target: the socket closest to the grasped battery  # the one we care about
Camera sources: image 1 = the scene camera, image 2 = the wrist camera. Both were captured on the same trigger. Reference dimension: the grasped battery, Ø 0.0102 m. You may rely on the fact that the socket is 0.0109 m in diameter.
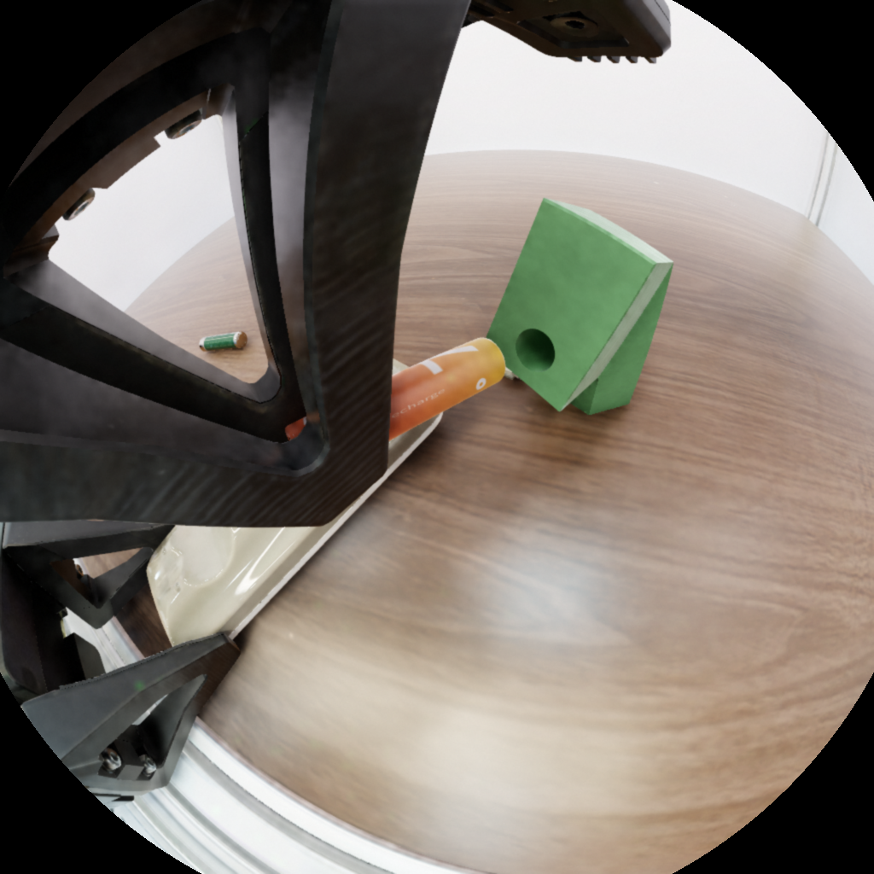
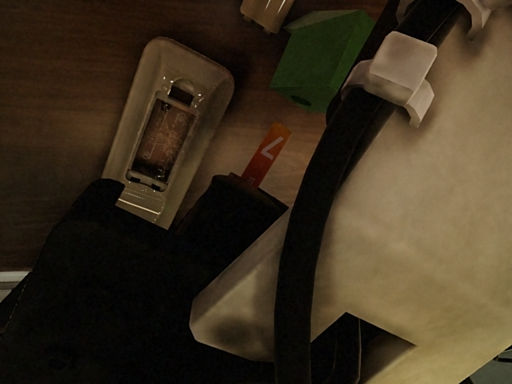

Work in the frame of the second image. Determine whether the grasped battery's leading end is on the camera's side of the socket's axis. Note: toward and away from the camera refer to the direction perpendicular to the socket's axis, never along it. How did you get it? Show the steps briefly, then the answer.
The second image: leading end at (283, 126), socket at (300, 100)
The first image: leading end at (488, 359), socket at (534, 350)
Let g be the gap along the axis, d the offset away from the second image's camera, and s the offset to the right in the second image
s ≈ -2.6 mm
In the second image it looks 14.0 mm out along the axis: 0.97 g + 0.25 d = 14.0
In the first image it looks -2.8 mm across the axis (down is positive): 0.89 d + 0.46 s = -2.8
Solving: g = 14.9 mm, d = -1.8 mm
=> yes

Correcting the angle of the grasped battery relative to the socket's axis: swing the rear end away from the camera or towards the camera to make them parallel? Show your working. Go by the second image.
If it were straight, the grasped battery would be seen about 81° from end-on
It's seen about 84° from end-on
Its rear end leans 84 - 81 = 3° away from the camera, so its leading end points towards the camera
=> towards

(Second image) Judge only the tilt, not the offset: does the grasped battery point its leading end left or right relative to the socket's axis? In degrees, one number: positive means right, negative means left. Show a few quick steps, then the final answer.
Leading end at (283, 126)
30 mm back along its center line: (250, 179)
If it were straight, that would be at (258, 184)
The difference has a component of 9.2 px left
At about 2.05 px/mm, that's 9.2 / 2.05 = 4.5 mm
Its rear end leans asin(4.5 / 30) = 9° that way, so its leading end points right
=> 9
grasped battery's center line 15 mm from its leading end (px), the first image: (433, 386)
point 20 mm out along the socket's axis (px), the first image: (485, 376)
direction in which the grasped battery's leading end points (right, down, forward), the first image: [0.78, -0.45, 0.43]
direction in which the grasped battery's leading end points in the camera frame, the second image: [0.53, -0.84, -0.12]
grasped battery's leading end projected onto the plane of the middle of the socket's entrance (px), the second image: (296, 97)
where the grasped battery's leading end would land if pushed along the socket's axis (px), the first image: (524, 342)

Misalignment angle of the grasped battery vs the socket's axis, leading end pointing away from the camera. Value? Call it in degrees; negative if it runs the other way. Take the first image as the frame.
-9

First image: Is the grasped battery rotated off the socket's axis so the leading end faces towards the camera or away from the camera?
towards
